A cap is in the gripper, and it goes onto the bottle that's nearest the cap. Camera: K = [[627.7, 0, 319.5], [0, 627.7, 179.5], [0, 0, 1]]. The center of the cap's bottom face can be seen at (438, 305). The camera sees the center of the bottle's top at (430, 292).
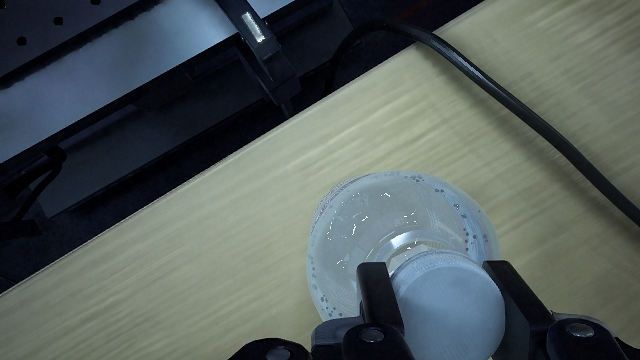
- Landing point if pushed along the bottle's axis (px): (436, 302)
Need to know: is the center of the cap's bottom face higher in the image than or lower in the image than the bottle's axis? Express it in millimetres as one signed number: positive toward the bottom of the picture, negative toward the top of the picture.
3
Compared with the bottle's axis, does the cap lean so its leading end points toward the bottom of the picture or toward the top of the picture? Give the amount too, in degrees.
Up, 4°
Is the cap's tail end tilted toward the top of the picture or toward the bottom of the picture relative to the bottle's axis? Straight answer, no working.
Down
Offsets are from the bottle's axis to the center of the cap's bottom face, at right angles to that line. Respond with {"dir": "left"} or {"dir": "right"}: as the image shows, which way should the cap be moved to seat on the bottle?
{"dir": "left"}
